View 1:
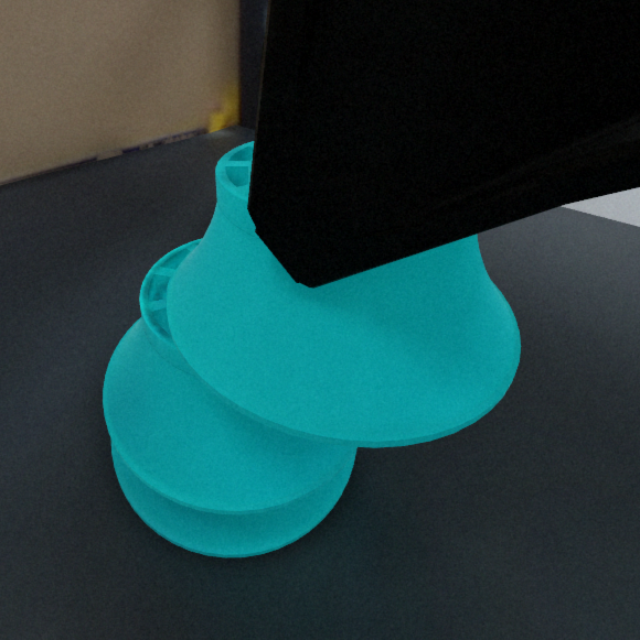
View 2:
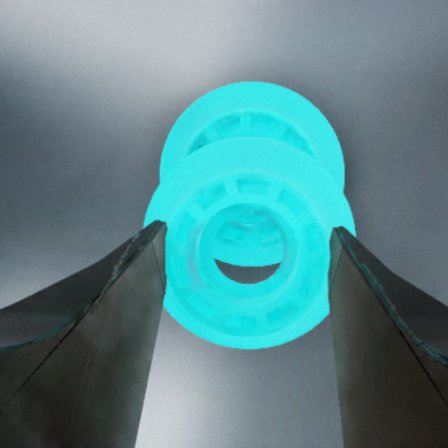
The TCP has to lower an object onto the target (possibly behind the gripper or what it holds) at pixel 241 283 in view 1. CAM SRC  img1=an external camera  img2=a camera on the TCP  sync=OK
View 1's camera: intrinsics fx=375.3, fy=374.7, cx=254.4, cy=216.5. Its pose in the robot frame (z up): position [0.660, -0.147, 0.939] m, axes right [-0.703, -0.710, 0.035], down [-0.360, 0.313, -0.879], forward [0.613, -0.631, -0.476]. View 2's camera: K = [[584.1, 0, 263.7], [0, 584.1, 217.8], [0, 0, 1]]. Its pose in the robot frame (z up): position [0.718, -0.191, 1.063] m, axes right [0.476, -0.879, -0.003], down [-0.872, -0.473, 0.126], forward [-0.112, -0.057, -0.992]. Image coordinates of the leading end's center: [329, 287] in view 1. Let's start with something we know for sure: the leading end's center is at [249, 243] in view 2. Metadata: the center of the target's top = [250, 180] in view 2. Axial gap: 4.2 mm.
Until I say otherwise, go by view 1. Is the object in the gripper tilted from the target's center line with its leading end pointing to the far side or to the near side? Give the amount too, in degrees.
1° to the near side

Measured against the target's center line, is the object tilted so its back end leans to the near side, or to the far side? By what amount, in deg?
1° to the far side

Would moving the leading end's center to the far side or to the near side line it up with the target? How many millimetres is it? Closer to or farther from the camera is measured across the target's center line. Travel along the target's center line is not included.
3.4 mm to the far side

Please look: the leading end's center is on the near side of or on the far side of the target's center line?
Near side
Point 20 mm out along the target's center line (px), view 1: [242, 200]
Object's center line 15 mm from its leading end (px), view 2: [247, 250]
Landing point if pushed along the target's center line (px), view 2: [249, 241]
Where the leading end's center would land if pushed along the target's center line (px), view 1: [327, 303]
